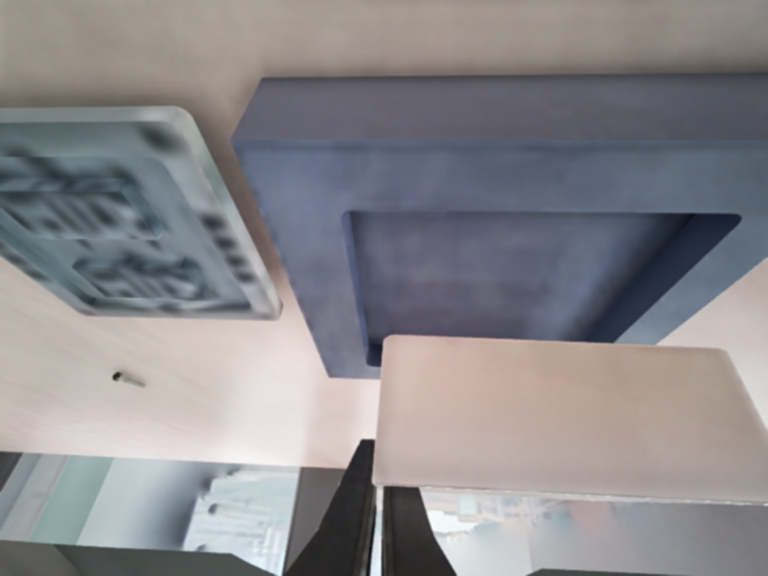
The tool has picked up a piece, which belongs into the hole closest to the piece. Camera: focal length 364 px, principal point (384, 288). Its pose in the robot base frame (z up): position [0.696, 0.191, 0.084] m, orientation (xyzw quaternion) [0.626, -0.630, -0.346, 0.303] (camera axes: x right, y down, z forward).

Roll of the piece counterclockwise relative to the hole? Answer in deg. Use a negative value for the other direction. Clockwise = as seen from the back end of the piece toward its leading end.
-2.1
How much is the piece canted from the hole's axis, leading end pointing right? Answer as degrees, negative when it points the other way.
1.4
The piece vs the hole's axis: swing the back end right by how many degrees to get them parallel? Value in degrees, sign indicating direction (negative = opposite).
1.4
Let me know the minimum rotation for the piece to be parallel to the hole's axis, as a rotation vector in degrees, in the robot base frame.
[0, 6, 0]
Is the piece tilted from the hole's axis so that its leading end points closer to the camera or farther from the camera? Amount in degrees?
closer, 5.6 deg
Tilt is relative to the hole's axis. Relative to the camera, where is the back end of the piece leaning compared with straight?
Away from the camera
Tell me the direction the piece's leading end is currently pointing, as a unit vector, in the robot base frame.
[0.10, 0.00, -0.99]
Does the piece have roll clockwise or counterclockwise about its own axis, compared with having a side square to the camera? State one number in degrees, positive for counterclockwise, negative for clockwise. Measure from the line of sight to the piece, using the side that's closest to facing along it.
-17.8
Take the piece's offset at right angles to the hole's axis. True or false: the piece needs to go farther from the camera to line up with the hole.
False
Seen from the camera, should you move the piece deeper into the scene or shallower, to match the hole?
Shallower
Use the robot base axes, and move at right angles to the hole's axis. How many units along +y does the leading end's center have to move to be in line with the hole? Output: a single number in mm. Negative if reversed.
7
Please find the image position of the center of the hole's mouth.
(494, 315)
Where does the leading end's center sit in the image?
(506, 385)
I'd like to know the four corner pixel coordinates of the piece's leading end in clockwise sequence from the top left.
(383, 332), (733, 346), (574, 414), (384, 405)
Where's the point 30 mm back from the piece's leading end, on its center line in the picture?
(518, 484)
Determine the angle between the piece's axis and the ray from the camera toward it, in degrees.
75.3 deg
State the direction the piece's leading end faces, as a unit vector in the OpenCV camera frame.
[0.04, -0.87, 0.49]
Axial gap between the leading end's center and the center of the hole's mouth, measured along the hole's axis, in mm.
14 mm
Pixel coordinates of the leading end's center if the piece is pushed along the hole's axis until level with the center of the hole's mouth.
(500, 347)
